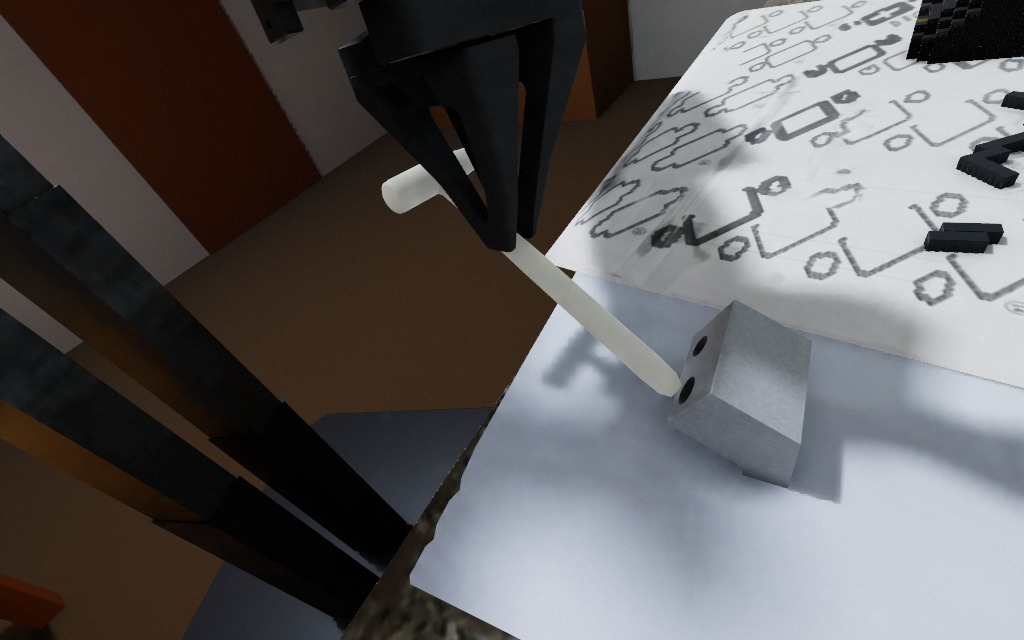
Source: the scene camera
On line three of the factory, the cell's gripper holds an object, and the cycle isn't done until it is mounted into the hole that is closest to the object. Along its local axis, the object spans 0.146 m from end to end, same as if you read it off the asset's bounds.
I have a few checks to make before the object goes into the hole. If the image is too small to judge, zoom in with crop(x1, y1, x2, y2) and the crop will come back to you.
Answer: crop(550, 280, 740, 470)
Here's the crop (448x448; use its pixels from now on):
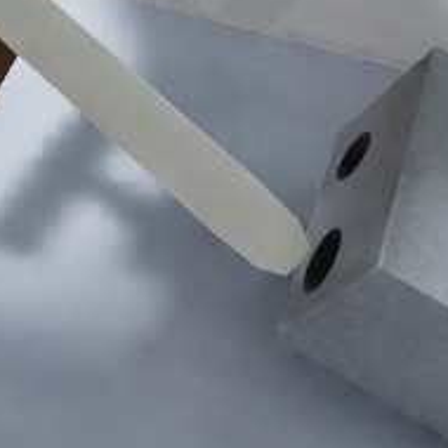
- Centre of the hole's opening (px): (322, 260)
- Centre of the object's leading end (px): (297, 261)
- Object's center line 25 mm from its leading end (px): (180, 157)
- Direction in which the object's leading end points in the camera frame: [0.71, 0.67, -0.22]
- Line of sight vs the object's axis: 82 degrees
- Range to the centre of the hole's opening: 18.8 cm
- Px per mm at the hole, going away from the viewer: 2.0
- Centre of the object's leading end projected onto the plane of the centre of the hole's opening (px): (317, 272)
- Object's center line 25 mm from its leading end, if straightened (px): (162, 183)
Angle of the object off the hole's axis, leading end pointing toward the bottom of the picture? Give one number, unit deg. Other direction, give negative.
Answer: 12
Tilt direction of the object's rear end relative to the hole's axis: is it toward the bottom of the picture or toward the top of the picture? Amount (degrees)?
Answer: Up, 12 degrees
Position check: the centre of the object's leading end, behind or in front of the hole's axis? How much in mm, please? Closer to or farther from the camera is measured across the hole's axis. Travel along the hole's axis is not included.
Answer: In front, 0.9 mm
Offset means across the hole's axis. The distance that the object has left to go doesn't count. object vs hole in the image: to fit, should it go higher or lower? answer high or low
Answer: high
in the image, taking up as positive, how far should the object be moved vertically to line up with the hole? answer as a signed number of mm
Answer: +2.1 mm
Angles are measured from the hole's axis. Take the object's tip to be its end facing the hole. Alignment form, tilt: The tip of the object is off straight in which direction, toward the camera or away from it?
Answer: The tip is off straight by 9° toward the camera.
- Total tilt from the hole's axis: 15 degrees
